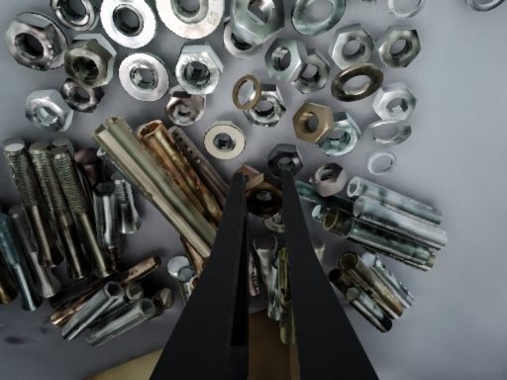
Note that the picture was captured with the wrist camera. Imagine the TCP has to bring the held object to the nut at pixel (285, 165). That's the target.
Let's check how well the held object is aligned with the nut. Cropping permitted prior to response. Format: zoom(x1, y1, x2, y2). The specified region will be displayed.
zoom(180, 120, 300, 240)
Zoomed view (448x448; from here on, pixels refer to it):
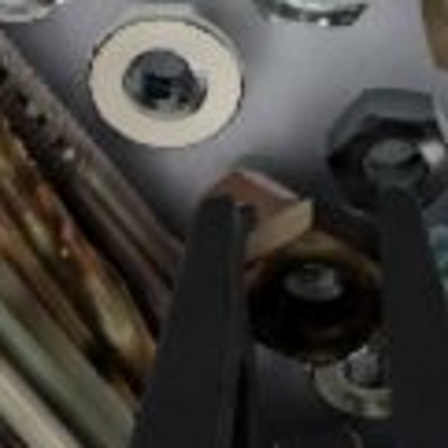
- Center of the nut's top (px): (393, 169)
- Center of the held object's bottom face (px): (316, 265)
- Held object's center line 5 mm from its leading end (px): (316, 291)
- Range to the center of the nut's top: 14.5 cm
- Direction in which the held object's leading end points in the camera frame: [0.03, -0.52, 0.85]
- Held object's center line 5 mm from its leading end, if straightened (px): (316, 297)
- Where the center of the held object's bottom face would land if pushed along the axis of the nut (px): (316, 214)
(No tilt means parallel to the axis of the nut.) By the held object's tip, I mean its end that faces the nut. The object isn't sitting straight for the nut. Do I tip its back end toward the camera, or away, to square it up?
Away
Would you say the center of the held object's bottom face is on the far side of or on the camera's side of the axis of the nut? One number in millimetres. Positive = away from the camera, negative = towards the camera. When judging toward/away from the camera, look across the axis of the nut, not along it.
+5.7
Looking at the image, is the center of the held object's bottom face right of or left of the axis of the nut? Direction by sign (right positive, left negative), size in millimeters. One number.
-8.5
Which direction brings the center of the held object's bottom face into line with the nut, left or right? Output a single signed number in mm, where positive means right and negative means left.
+8.5
